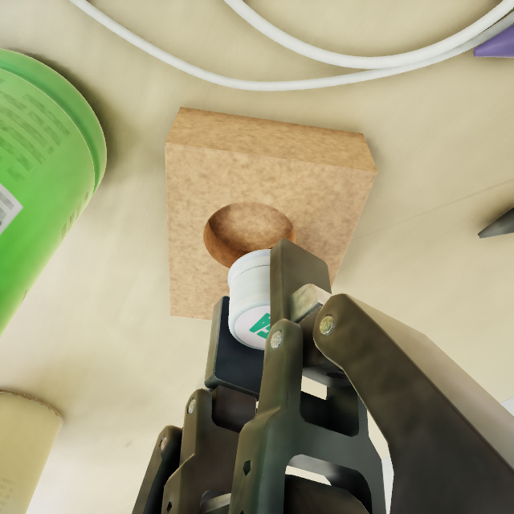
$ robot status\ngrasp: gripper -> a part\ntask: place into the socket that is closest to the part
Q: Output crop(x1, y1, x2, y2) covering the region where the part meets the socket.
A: crop(140, 150, 360, 370)
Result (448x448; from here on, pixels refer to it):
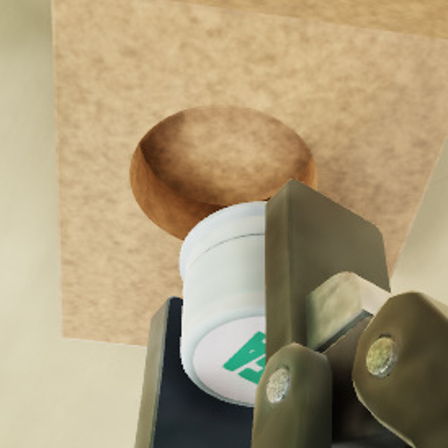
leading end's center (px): (264, 263)
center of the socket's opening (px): (223, 182)
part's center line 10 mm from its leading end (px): (264, 302)
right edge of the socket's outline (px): (317, 186)
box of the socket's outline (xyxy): [129, 104, 317, 248]
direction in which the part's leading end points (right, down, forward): [0.01, -0.69, 0.73]
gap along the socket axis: 16.0 mm
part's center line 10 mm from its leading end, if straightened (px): (263, 302)
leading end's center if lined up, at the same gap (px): (219, 237)
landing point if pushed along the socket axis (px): (264, 207)
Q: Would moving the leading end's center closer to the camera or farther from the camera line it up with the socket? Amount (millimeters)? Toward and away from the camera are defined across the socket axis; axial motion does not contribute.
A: 6.5 mm closer
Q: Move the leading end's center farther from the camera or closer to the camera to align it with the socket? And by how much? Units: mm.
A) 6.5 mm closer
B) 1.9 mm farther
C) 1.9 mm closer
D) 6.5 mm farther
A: A
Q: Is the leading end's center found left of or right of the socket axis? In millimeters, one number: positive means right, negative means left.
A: 8.7
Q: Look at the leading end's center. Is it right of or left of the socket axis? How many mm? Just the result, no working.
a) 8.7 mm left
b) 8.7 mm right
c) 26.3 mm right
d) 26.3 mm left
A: b
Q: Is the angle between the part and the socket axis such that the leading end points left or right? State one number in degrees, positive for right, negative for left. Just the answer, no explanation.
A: -1.0
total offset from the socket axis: 10.8 mm
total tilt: 1.1 deg
